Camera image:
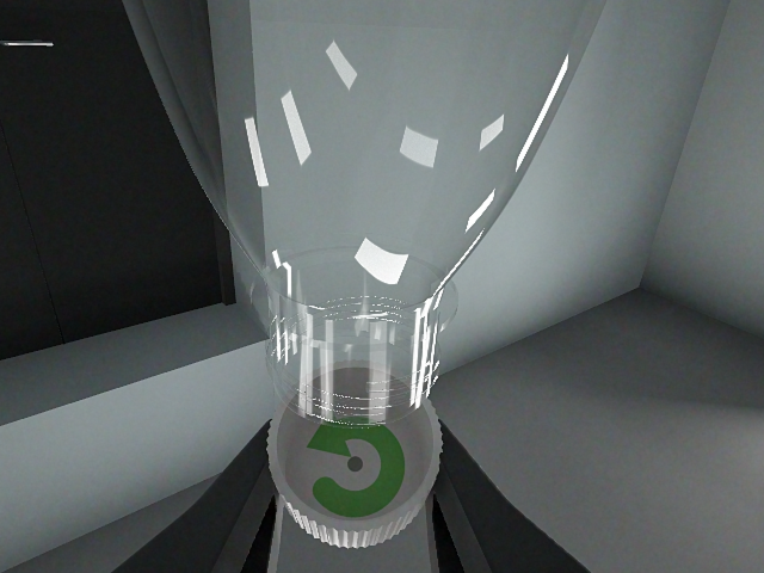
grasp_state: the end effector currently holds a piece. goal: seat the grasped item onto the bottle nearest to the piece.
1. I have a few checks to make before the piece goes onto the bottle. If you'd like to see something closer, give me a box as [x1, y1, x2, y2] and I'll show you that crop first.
[130, 203, 500, 573]
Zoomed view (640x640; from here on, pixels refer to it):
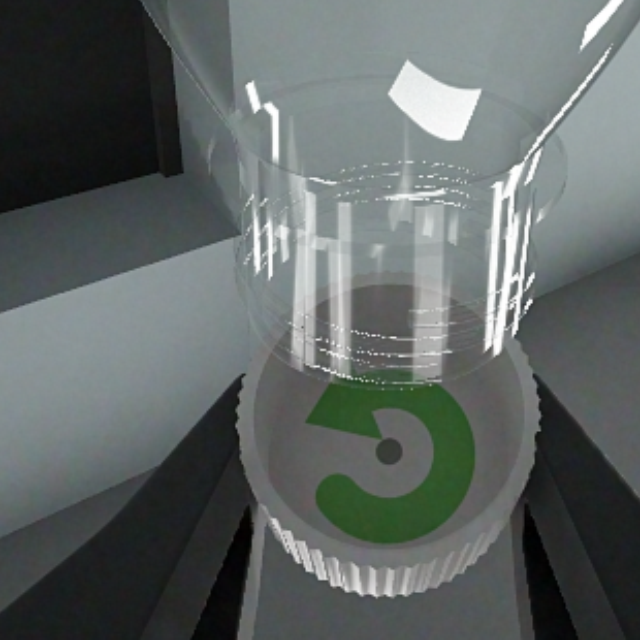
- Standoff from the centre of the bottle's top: 11.4 mm
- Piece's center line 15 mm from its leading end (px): (388, 451)
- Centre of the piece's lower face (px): (390, 404)
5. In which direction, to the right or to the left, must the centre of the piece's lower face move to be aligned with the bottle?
Left
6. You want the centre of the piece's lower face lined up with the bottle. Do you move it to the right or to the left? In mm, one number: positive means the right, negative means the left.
-0.7
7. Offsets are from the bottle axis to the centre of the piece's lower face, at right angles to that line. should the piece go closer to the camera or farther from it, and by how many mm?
farther from the camera, 3.2 mm
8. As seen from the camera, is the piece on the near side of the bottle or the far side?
near
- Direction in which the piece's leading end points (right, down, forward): [0.05, -0.60, -0.80]
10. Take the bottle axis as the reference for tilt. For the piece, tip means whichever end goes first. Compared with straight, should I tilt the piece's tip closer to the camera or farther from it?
Farther from the camera.
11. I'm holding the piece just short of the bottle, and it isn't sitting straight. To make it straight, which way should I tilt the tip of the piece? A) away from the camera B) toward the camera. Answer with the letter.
A
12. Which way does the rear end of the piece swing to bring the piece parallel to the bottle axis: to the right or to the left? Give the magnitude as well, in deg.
0 degrees
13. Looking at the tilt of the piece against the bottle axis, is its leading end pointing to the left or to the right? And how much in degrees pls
0 degrees
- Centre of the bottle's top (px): (386, 297)
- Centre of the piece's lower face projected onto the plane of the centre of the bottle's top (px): (392, 318)
